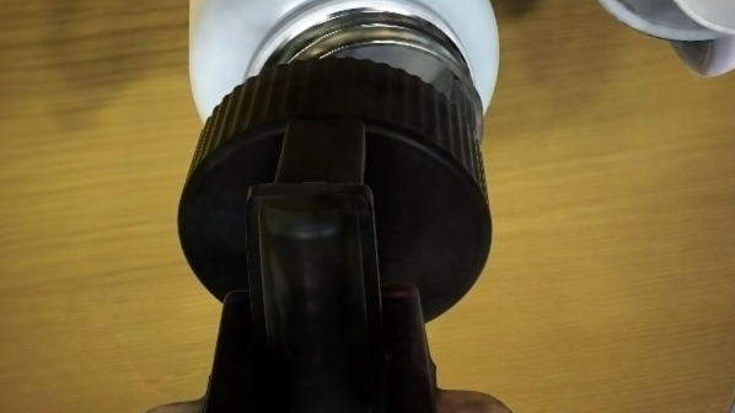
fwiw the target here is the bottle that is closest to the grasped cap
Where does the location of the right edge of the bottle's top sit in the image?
[485, 113]
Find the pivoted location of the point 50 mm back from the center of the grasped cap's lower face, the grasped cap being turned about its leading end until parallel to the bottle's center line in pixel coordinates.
[376, 331]
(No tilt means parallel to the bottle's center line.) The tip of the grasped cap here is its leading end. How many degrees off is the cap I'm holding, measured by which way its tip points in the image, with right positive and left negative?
11°
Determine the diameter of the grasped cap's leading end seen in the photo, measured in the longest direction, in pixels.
287 px
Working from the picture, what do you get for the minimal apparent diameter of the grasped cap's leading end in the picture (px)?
219 px
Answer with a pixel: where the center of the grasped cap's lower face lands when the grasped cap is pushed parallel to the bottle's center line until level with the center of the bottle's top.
[332, 146]
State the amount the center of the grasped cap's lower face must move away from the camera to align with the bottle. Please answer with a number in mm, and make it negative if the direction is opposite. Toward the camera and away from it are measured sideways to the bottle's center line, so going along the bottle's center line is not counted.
3
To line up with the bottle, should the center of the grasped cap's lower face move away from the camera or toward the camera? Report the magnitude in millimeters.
away, 3 mm
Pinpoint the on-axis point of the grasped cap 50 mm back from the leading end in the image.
[327, 348]
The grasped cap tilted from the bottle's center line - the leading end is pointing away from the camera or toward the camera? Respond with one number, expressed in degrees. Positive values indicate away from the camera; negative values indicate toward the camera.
-2
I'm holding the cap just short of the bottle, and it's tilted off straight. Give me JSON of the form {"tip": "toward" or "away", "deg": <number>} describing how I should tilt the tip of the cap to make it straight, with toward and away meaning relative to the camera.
{"tip": "away", "deg": 2}
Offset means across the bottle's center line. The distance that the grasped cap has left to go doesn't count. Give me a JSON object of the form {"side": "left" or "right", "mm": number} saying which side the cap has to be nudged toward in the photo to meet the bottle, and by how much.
{"side": "right", "mm": 10}
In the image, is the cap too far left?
Yes
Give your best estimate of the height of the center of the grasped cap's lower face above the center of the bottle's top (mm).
14 mm
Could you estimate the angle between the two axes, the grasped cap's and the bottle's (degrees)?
12 degrees
